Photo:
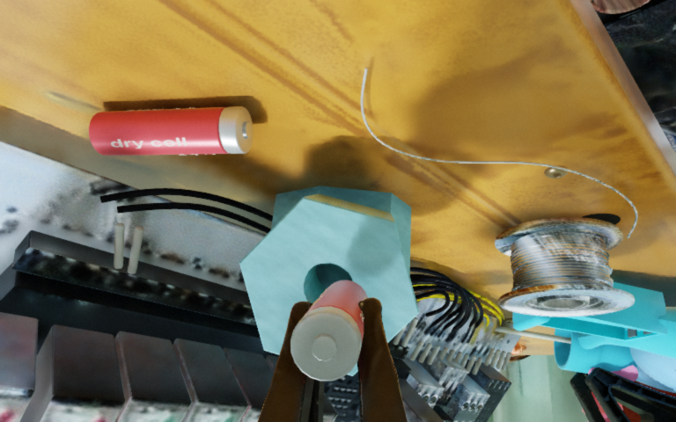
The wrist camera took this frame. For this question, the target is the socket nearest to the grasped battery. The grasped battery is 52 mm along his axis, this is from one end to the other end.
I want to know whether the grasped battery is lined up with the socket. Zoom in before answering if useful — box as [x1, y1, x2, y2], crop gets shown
[250, 220, 410, 380]
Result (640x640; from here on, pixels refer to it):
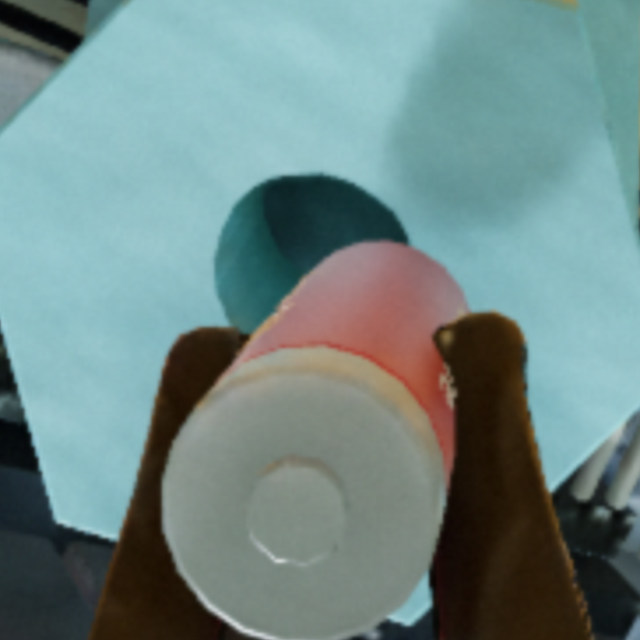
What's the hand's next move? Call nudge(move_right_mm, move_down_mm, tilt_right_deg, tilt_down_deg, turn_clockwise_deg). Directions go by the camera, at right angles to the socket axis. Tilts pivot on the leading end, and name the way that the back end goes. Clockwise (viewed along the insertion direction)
nudge(-6.0, -3.4, 1, 5, 0)
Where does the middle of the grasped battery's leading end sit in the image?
(382, 331)
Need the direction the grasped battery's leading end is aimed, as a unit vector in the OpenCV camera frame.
[0.10, 0.02, 0.99]
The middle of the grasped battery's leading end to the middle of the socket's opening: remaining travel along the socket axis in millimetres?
Unclear when looking along the axis: about 0 to 14 mm. A side view would help.
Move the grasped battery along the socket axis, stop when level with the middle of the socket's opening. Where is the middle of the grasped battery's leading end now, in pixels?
(386, 314)
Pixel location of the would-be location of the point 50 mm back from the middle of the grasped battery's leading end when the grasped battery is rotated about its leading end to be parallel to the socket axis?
(319, 587)
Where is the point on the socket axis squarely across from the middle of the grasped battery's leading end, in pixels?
(304, 287)
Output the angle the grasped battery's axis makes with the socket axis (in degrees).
5 deg
